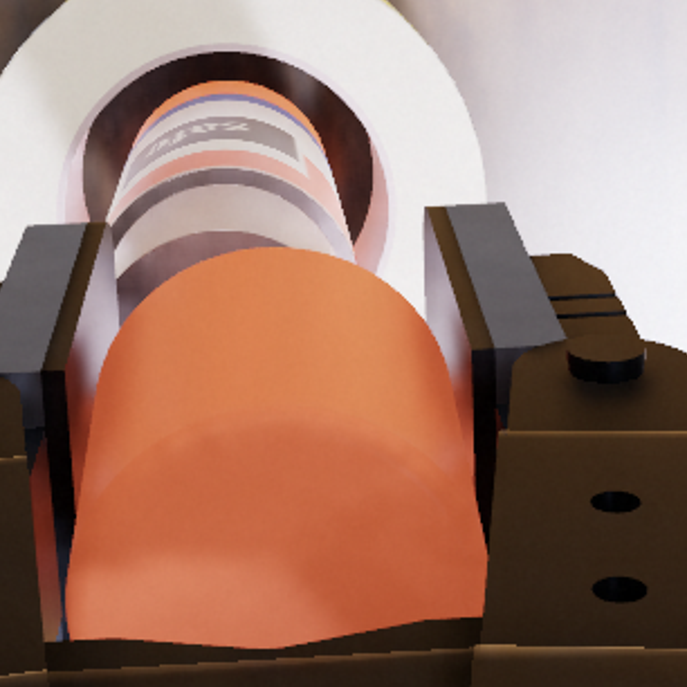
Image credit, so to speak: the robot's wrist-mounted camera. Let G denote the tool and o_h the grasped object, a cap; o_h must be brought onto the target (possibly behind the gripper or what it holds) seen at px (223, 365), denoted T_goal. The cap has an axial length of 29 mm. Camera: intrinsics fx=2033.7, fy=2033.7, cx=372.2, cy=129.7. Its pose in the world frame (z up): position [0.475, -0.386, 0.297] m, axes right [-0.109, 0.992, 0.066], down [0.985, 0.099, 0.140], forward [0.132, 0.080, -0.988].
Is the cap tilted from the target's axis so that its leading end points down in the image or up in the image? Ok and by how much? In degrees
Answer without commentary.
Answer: 9 degrees up
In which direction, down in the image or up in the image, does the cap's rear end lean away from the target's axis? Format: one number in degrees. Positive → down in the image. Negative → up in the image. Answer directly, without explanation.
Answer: 9
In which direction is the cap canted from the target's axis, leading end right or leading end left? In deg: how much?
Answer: 0 degrees
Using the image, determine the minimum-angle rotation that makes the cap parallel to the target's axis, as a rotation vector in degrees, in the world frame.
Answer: [1, -9, 0]
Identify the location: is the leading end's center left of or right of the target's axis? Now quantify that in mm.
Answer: 4.1 mm right
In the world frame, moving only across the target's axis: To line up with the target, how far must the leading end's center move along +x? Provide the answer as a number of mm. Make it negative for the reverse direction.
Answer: 2.6
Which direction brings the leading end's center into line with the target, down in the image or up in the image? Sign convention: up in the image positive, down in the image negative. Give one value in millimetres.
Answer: -2.1
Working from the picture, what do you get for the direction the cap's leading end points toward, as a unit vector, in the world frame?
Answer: [-0.16, -0.01, -0.99]
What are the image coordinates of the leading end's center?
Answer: (274, 414)
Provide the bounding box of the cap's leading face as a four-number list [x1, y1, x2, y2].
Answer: [94, 246, 452, 573]
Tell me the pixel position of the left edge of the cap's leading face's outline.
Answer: (94, 417)
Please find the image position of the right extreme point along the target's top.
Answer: (361, 363)
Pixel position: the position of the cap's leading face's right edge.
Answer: (453, 411)
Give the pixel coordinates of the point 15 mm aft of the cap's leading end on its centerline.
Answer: (277, 507)
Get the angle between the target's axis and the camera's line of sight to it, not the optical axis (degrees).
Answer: 15
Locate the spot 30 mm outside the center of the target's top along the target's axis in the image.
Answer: (220, 471)
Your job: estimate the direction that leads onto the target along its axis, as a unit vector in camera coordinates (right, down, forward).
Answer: [-0.07, -0.14, 0.99]
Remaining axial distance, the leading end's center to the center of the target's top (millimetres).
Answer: Hard to tell when looking along the axis: probably 9 to 28 mm. A look from the side would help.
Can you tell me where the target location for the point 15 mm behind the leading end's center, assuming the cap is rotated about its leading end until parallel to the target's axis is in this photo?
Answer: (278, 475)
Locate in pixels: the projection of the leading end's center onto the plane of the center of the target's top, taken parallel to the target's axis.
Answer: (269, 340)
